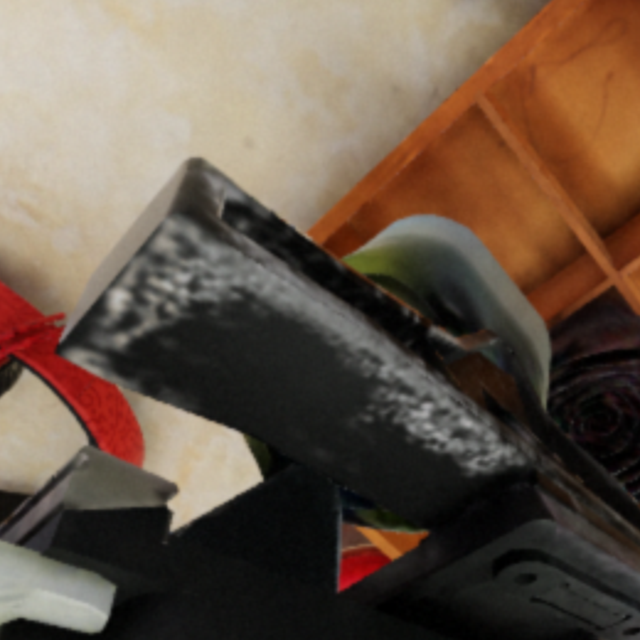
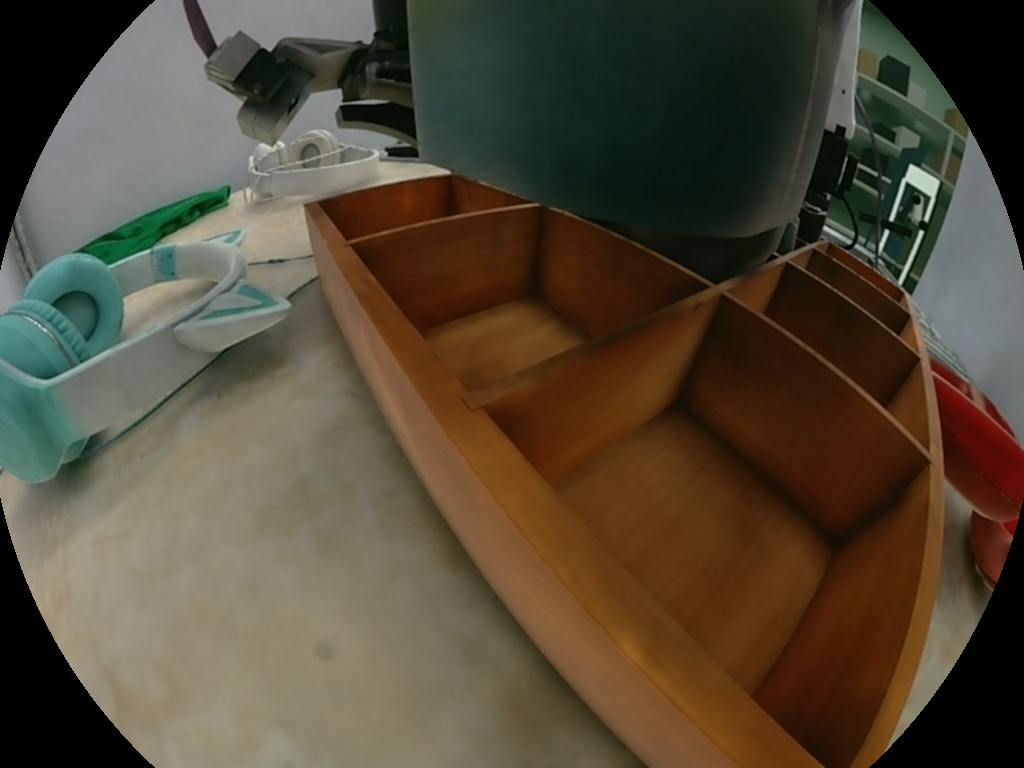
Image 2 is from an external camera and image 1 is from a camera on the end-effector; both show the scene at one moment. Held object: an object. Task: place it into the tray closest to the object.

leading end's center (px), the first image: x=424, y=341
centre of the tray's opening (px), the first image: x=461, y=261
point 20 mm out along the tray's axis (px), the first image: x=457, y=277
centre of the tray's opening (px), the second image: x=523, y=254
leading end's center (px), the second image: x=619, y=160
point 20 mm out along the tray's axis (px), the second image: x=528, y=187
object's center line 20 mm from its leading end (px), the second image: x=628, y=78
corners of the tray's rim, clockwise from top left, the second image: x=348, y=245, x=543, y=205, x=713, y=288, x=470, y=395
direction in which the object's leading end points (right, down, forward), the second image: [-0.01, 0.68, 0.74]
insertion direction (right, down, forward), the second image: [-0.05, 0.72, 0.69]
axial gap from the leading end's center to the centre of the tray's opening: 32 mm
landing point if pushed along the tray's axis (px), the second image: x=598, y=279
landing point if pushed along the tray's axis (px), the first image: x=434, y=310
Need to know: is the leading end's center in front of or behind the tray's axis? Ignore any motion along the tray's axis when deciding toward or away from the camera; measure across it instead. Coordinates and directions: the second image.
in front
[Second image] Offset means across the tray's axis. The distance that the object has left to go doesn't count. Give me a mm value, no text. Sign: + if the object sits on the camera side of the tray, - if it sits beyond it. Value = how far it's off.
9
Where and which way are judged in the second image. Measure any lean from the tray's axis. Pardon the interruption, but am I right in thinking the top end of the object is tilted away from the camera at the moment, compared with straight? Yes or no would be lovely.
No
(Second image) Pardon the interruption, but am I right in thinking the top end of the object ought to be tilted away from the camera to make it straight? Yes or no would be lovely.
Yes
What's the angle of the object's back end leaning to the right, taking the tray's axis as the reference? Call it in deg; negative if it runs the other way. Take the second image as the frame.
-1.4
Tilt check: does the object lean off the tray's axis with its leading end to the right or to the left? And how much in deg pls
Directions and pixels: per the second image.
1.4 degrees right
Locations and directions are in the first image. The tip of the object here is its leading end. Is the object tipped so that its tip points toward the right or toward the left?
Its tip points toward the right.
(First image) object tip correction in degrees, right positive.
-4.5
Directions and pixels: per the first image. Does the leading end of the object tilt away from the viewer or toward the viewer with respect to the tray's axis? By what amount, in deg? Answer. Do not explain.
0.5 degrees away
